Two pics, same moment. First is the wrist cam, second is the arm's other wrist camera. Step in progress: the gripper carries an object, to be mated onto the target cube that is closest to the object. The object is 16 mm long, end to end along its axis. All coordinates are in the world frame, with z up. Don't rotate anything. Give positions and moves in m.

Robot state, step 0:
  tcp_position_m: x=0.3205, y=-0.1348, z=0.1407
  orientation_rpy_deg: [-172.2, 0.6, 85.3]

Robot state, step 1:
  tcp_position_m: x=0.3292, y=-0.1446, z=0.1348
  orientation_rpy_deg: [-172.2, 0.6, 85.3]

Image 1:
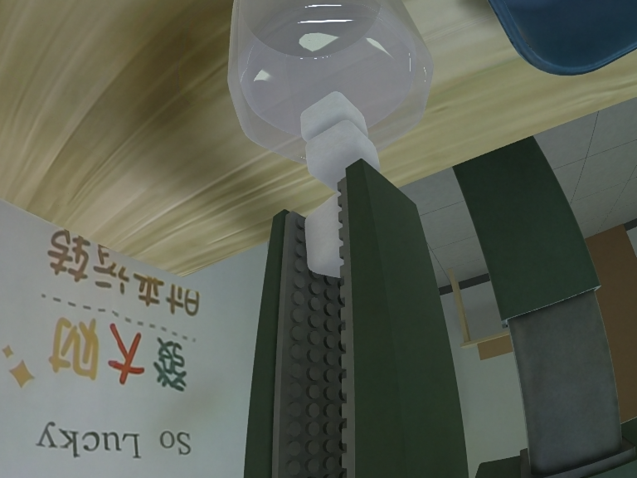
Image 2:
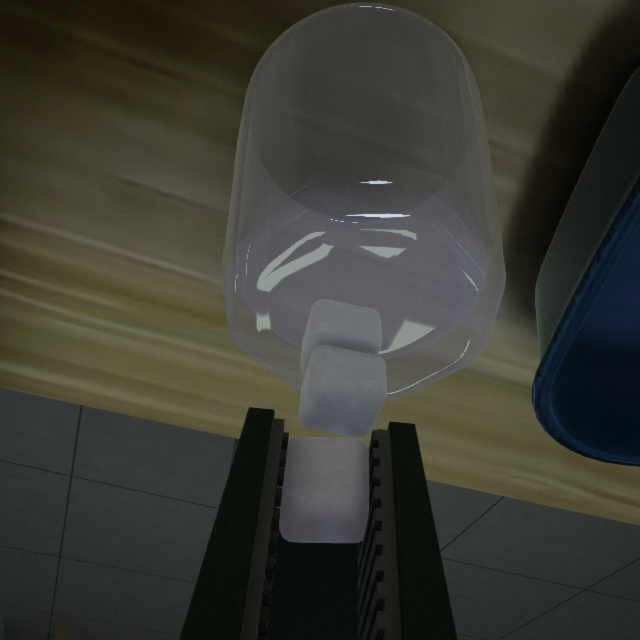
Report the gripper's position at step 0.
x=0.3205, y=-0.1348, z=0.1407
